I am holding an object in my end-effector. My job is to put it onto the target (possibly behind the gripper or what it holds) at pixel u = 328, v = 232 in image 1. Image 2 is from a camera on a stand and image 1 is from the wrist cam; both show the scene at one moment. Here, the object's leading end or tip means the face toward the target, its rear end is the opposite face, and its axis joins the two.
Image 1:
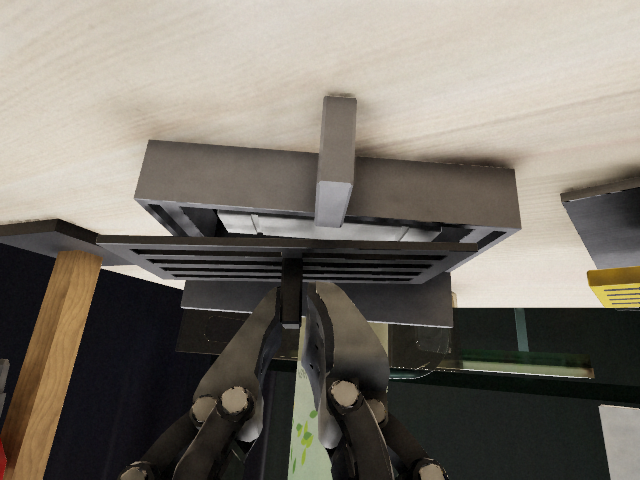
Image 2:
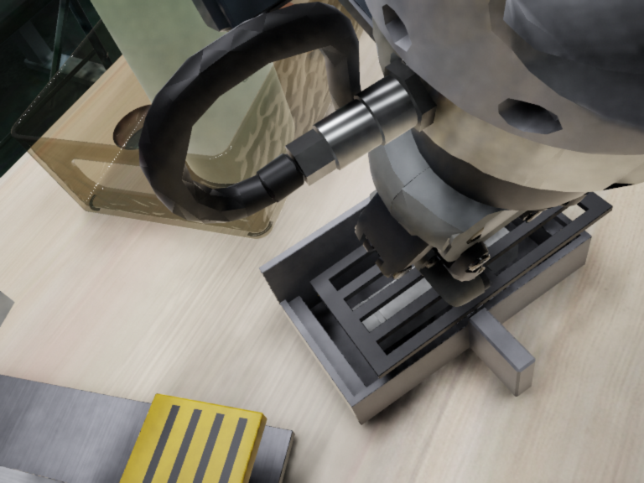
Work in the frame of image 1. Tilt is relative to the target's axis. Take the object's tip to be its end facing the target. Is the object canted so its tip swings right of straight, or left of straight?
Left
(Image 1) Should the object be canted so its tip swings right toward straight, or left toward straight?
Right
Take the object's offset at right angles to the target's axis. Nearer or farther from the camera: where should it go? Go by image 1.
farther
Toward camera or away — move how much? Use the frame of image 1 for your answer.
2.7 mm away from the camera.
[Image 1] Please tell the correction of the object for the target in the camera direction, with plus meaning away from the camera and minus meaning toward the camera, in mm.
+2.7 mm
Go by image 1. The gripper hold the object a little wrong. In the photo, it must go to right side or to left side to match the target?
Right side
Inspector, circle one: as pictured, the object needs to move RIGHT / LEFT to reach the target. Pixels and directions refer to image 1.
Right
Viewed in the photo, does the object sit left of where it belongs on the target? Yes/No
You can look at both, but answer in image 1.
Yes
